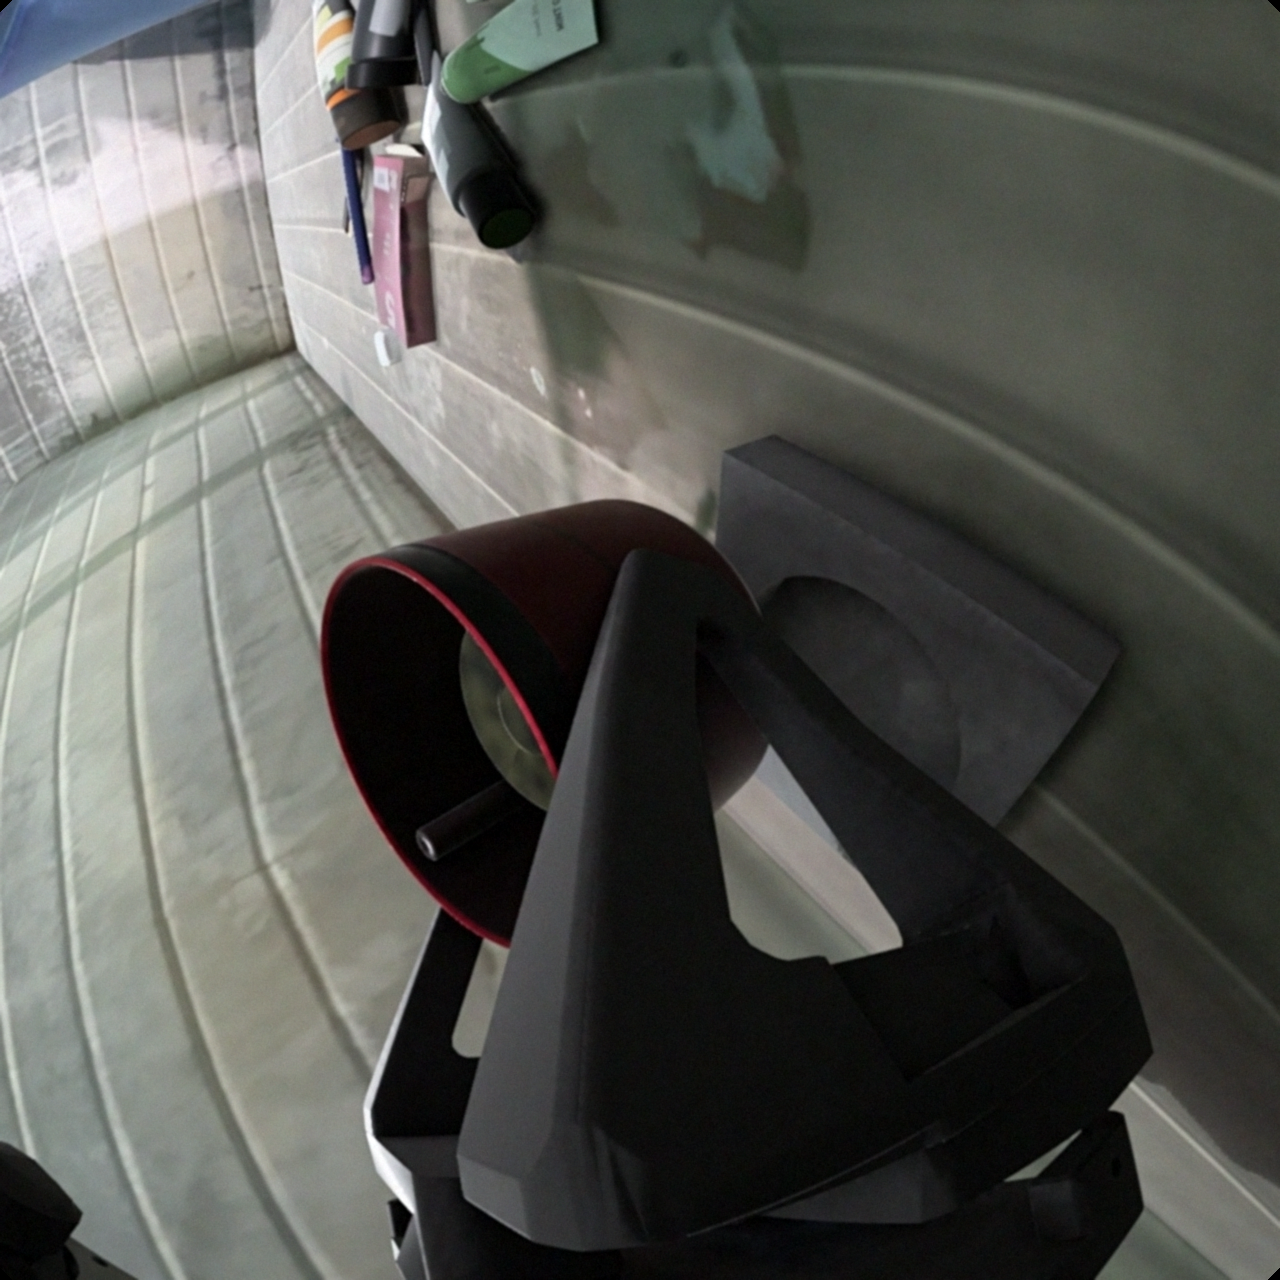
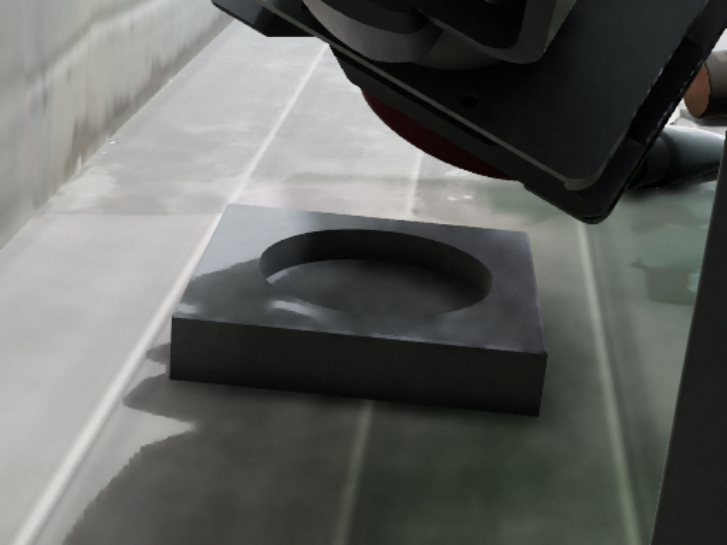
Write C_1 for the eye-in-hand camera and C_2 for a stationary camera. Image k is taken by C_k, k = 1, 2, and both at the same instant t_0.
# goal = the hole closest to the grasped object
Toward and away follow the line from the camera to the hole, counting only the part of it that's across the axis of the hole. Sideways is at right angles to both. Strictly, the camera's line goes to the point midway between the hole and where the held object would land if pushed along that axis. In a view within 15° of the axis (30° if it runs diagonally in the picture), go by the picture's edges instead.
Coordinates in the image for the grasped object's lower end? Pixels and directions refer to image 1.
(631, 662)
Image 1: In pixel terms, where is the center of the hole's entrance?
(837, 709)
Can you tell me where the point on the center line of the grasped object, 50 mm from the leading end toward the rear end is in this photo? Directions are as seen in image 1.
(424, 771)
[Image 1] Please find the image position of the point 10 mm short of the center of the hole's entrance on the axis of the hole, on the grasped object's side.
(810, 730)
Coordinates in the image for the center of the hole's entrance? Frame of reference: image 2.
(376, 269)
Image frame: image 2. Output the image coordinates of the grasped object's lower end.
(461, 115)
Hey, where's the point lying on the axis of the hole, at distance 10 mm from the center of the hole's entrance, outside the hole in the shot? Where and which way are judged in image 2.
(379, 236)
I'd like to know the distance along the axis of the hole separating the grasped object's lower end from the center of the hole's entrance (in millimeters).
40.8 mm
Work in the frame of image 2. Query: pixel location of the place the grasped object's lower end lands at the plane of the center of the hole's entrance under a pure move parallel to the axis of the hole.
(446, 244)
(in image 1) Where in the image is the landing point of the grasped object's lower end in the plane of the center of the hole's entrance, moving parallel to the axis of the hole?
(770, 585)
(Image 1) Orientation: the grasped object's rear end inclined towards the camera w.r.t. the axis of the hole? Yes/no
yes
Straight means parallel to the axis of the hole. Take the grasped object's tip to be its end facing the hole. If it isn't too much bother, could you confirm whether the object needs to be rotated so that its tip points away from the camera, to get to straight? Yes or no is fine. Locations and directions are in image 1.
No
